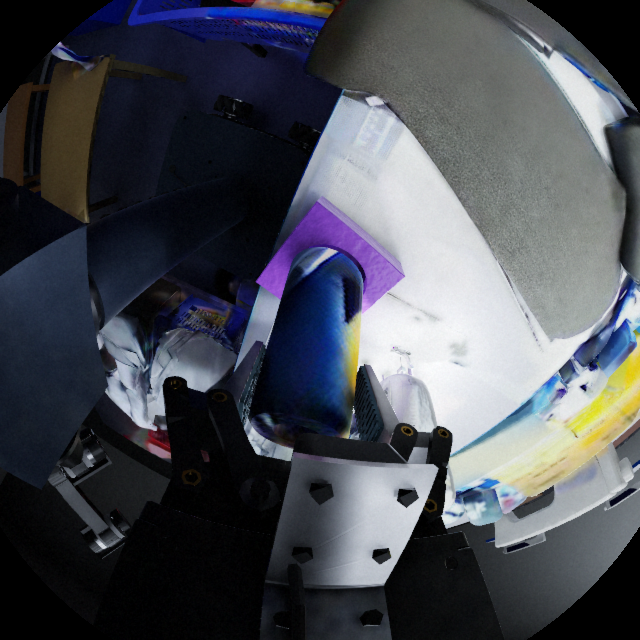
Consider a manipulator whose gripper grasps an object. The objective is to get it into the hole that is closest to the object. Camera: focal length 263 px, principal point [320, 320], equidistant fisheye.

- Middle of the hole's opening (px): [331, 276]
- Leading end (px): [327, 276]
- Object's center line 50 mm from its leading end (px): [324, 305]
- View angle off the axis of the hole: 26°
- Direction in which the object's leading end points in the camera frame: [0.08, -0.63, 0.77]

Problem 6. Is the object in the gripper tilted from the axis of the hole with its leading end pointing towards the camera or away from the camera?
Towards

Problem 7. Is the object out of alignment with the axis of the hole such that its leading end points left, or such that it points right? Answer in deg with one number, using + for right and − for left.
-4
